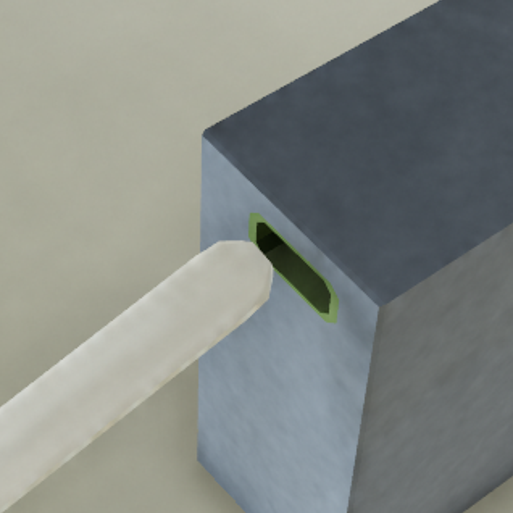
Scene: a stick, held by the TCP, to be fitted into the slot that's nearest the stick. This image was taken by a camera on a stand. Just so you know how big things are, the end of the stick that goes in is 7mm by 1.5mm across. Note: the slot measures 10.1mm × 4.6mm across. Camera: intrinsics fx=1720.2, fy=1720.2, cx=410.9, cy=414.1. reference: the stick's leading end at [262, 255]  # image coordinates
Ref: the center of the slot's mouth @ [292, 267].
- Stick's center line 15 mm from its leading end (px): [120, 366]
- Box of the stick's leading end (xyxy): [241, 230, 284, 280]
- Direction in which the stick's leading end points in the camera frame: [0.76, -0.62, 0.16]
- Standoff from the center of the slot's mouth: 4.3 mm
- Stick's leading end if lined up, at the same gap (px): [254, 291]
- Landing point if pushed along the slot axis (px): [302, 231]
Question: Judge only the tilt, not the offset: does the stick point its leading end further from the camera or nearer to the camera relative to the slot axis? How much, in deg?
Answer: 16 deg nearer
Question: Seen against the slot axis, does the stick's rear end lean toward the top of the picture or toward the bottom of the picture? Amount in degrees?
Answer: 7 deg down
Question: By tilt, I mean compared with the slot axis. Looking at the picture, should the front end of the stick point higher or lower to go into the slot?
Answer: lower
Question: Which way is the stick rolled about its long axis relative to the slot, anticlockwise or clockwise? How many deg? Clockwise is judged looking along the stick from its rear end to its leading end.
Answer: 5 deg clockwise
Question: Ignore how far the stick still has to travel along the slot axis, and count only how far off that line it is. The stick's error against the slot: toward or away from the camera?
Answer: Toward
